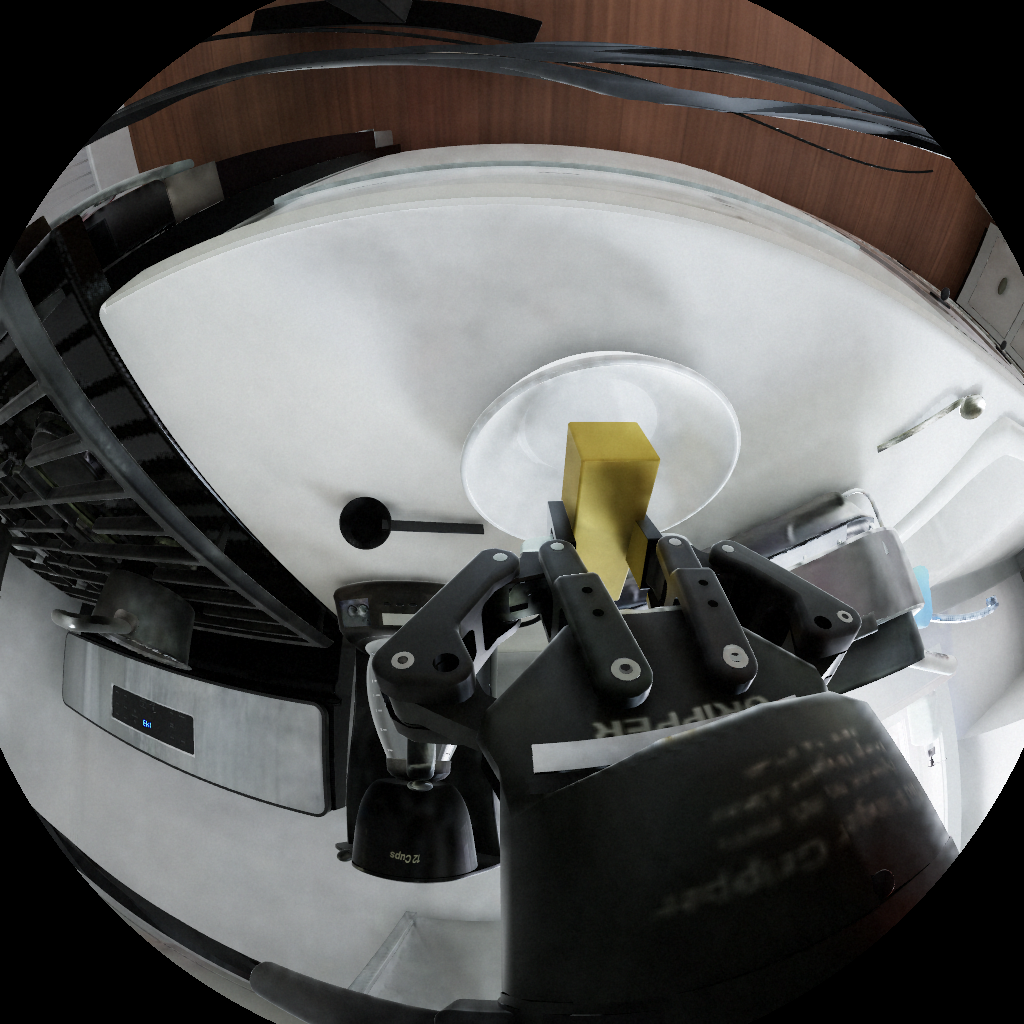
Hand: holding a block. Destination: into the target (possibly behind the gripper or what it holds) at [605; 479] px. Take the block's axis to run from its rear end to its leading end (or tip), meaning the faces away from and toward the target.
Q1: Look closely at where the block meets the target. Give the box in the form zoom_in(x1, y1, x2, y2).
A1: zoom_in(220, 140, 800, 720)
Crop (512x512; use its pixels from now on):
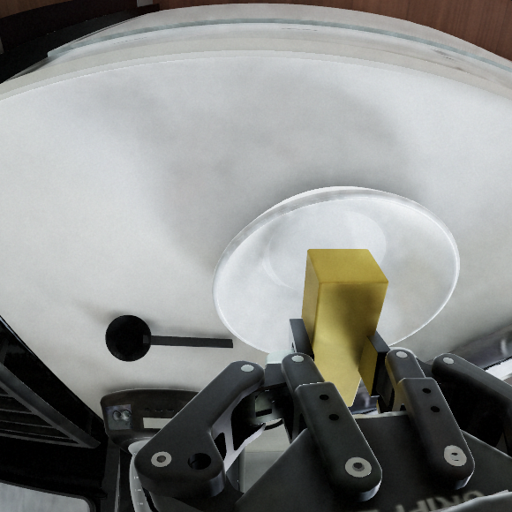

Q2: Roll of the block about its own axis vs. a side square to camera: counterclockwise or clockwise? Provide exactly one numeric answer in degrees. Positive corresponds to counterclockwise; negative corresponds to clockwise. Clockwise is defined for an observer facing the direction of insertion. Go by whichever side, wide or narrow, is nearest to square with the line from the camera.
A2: -18

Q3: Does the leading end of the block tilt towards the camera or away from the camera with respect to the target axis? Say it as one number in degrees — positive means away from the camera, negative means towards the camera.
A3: 13

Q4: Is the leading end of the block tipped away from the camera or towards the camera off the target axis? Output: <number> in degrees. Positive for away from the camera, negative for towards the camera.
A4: 13

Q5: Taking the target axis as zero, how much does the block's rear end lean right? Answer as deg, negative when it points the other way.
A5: 4

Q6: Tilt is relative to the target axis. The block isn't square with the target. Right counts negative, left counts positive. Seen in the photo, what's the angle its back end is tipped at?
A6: -4°

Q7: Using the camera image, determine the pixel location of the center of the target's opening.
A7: [339, 299]

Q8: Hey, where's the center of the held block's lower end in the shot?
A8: [328, 319]

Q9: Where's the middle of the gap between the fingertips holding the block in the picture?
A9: [327, 336]

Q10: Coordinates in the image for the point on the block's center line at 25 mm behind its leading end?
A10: [337, 354]

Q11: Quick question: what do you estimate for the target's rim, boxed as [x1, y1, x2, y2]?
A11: [219, 199, 451, 358]

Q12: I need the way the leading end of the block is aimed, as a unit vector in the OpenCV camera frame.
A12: [-0.02, -0.67, 0.74]

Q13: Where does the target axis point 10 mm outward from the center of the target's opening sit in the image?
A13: [343, 314]

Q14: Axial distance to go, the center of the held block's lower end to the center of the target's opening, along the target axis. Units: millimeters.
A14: 11.3 mm

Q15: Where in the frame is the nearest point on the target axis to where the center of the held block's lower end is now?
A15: [343, 317]

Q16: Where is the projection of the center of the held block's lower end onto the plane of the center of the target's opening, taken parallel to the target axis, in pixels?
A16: [325, 302]

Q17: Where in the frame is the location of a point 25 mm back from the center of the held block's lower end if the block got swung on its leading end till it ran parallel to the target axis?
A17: [334, 362]

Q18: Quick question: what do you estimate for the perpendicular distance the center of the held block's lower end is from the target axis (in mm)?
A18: 8.1 mm
